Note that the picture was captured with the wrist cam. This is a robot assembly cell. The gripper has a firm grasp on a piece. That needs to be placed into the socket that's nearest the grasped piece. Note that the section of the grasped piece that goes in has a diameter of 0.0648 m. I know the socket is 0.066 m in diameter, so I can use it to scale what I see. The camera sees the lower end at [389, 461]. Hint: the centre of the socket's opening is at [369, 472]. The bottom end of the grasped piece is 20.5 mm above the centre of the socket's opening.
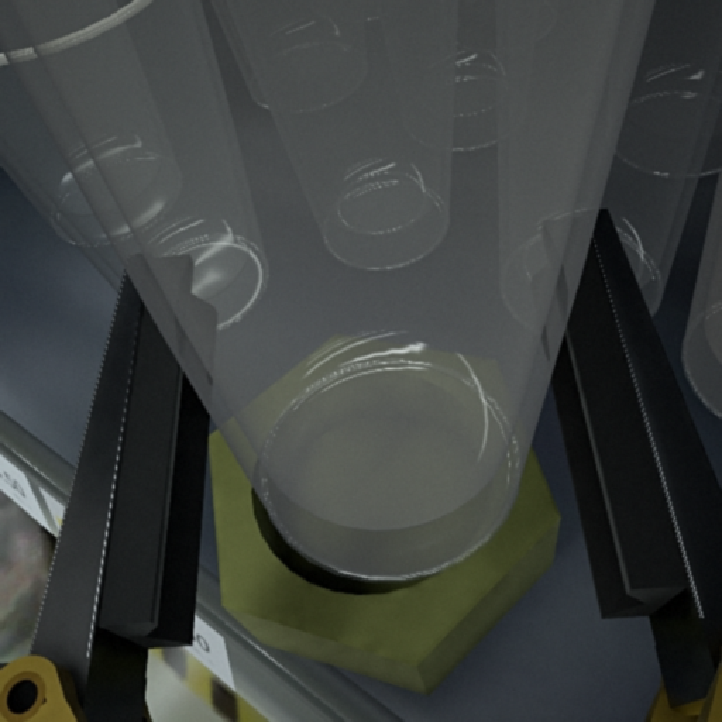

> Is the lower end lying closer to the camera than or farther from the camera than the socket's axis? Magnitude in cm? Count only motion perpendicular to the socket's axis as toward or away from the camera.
Closer, 0.95 cm

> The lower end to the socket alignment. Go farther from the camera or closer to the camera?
Farther

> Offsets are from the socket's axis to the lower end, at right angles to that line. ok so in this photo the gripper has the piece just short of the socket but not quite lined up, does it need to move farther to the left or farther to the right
farther to the left

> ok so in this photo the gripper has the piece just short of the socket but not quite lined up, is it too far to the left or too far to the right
too far to the right

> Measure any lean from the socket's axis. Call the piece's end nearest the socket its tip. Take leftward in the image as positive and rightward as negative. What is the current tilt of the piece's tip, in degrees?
5°

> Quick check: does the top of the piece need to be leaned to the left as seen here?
Yes.

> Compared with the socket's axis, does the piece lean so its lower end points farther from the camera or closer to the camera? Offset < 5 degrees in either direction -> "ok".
ok

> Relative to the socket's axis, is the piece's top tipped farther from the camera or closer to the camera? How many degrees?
Farther, 4 degrees
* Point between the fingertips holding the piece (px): [366, 241]
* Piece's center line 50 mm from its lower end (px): [370, 316]
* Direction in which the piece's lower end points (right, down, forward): [0.10, 0.65, 0.76]
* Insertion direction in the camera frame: [0.16, 0.58, 0.80]
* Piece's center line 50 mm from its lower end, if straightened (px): [354, 334]
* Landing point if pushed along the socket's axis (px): [398, 497]
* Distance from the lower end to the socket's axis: 1.10 cm
